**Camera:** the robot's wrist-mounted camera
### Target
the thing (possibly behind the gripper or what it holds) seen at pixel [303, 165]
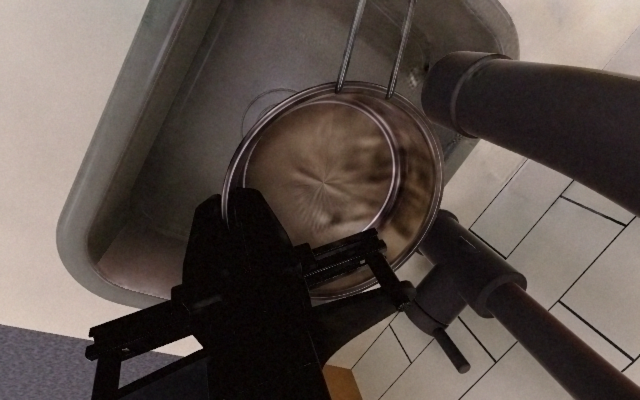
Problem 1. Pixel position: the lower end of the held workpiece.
(322,182)
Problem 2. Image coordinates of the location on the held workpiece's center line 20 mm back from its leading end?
(336,197)
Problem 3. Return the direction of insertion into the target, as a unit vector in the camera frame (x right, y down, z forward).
[-0.26, -0.45, 0.86]
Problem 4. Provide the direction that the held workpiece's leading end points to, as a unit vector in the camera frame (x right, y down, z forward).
[-0.31, -0.39, 0.87]
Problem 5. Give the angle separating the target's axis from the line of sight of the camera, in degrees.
24°
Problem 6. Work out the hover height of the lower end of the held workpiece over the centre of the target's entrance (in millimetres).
17.5 mm
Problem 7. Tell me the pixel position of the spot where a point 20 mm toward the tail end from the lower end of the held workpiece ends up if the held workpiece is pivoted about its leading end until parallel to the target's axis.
(334,200)
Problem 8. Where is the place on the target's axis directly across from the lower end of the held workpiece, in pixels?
(311,178)
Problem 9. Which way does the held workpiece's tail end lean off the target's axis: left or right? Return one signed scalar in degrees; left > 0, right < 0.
-3
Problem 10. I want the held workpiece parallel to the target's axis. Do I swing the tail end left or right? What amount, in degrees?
left, 3°
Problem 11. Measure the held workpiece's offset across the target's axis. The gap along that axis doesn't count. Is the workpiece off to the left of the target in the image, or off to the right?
It's off to the right.
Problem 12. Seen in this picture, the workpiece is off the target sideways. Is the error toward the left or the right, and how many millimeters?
Toward the right, 5.7 mm
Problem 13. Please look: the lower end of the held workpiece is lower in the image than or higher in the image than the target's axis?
lower
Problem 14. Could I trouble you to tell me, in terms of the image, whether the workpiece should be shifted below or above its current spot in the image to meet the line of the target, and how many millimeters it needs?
Above, 2.7 mm
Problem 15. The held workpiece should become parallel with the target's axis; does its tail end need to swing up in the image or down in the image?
down
